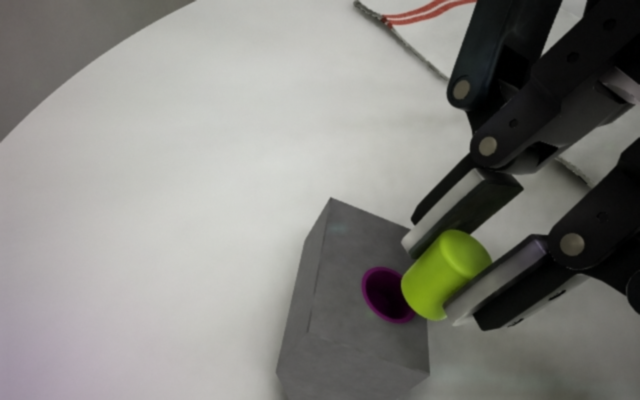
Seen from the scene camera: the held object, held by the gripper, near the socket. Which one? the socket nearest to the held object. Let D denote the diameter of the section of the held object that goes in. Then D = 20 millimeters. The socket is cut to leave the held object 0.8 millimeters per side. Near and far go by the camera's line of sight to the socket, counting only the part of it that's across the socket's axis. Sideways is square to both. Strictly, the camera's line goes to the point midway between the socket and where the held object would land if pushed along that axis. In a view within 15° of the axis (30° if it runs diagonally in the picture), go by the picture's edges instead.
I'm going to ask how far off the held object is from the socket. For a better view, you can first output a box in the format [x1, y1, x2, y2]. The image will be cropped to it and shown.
[360, 220, 540, 400]
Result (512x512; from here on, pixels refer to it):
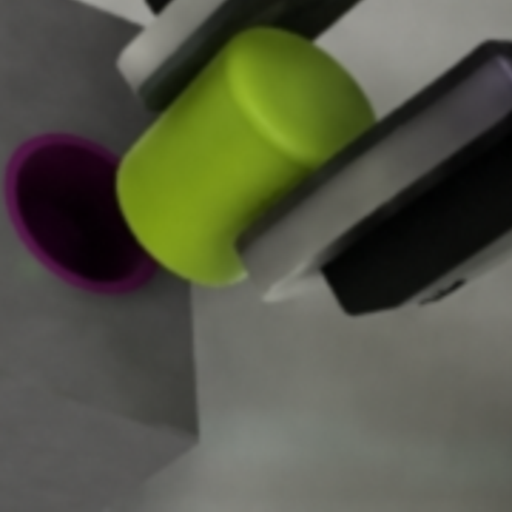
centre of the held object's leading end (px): (186, 212)
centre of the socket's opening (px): (84, 210)
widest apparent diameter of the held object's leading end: 170 px
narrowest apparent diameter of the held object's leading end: 108 px
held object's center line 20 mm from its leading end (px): (286, 119)
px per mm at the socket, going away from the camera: 5.2
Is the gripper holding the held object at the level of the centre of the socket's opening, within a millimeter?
no
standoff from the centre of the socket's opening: 19.9 mm
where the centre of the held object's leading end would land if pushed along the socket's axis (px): (104, 289)
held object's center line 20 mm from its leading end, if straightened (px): (284, 119)
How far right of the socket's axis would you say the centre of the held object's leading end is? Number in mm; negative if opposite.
9.1
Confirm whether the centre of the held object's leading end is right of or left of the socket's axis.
right
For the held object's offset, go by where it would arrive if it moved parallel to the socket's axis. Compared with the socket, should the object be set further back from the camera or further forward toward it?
Further back
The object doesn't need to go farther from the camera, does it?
Yes, it does.
